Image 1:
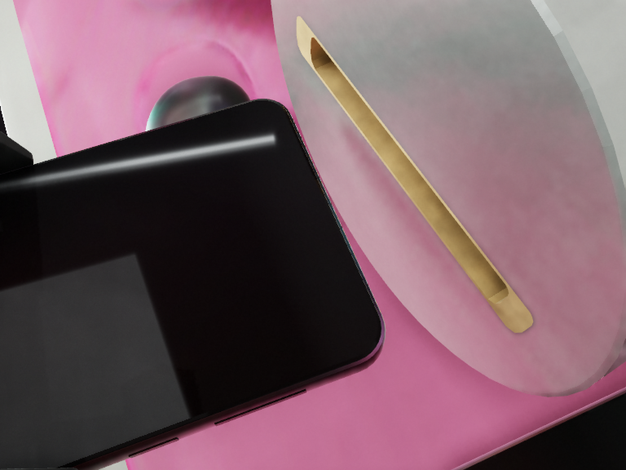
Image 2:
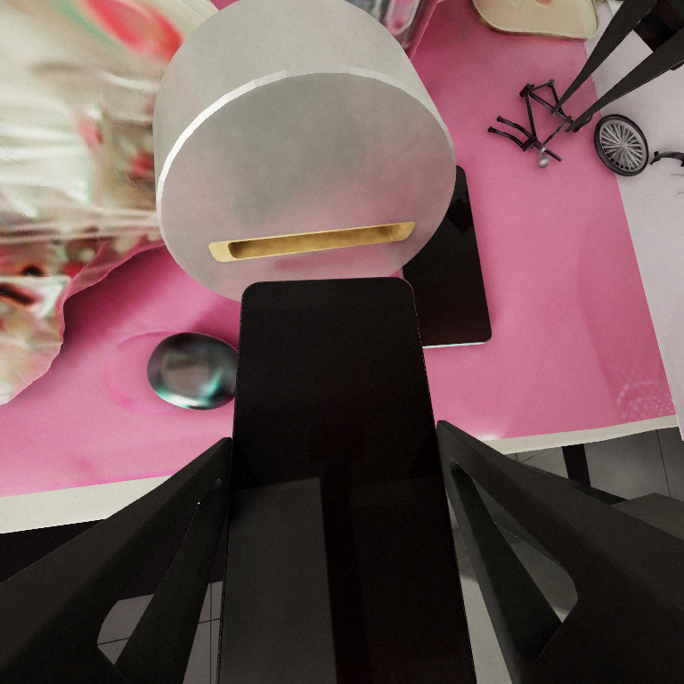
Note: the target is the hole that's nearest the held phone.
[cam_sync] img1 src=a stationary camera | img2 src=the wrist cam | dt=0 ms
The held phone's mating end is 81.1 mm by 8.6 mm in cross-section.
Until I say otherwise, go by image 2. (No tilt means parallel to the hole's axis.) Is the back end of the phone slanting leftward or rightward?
It slants leftward.
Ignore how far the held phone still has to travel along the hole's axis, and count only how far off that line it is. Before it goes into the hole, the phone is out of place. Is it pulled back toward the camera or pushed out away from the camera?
Pushed out
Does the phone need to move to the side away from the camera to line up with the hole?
No
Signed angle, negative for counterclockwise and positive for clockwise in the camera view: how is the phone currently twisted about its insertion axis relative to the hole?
-7°
